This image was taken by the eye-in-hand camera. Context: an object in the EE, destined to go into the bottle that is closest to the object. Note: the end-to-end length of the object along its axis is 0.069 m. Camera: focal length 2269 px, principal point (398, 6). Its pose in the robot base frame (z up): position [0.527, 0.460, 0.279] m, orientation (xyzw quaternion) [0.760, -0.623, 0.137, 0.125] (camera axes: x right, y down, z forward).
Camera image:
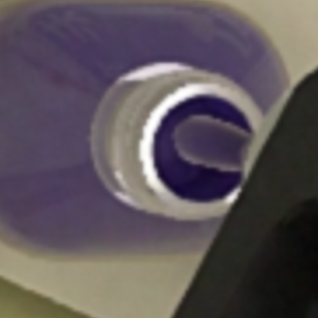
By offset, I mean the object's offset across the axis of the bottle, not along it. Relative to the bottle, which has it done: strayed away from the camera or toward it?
toward
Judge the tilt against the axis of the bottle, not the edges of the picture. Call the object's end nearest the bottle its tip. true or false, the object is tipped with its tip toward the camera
true
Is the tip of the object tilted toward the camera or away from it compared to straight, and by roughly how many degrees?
Toward the camera, 9°
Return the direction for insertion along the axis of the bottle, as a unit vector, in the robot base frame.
[0.00, 0.00, -1.00]
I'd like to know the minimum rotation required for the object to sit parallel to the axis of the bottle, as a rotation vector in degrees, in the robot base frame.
[-9, 1, 0]
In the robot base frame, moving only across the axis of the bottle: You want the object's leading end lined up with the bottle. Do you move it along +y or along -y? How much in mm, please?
2.7 mm -y
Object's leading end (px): (189, 136)
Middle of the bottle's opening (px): (204, 148)
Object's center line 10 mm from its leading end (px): (241, 151)
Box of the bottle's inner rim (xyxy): [153, 96, 254, 201]
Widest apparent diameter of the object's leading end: 48 px
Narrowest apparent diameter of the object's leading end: 43 px
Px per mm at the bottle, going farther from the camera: 11.2
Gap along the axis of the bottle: 4.0 mm
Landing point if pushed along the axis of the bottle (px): (176, 133)
